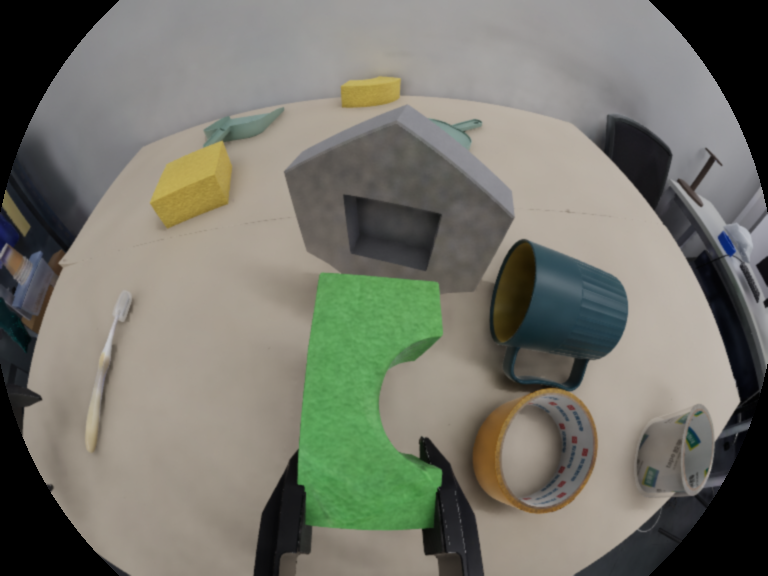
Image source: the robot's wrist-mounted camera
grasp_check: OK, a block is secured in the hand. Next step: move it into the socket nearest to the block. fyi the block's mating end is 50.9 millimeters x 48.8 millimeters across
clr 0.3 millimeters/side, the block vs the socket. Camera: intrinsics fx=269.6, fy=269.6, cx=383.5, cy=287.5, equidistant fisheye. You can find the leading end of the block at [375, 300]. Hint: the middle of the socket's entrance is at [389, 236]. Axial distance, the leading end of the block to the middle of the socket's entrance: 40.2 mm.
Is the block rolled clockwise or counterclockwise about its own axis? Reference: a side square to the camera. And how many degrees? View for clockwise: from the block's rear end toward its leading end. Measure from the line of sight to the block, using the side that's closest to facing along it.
3° clockwise
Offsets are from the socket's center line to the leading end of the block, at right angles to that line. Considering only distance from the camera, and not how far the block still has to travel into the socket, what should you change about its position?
Move it closer to the camera
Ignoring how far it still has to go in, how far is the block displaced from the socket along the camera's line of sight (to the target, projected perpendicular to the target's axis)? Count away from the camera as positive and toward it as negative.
+2.8 mm
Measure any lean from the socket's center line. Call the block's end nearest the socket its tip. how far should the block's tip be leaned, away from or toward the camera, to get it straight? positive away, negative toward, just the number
+2°
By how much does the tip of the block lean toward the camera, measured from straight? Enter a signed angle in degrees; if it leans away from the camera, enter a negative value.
2°
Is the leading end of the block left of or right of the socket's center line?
right
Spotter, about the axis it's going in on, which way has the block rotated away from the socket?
Clockwise
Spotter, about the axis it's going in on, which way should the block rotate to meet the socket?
Counterclockwise
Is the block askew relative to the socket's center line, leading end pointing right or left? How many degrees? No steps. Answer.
14° left
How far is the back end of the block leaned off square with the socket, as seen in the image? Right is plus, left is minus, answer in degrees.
14°
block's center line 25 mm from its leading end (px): [372, 350]
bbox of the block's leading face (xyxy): [320, 270, 439, 321]
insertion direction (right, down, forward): [0.26, -0.82, 0.51]
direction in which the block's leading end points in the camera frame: [0.04, -0.88, 0.46]
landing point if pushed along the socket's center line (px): [395, 241]
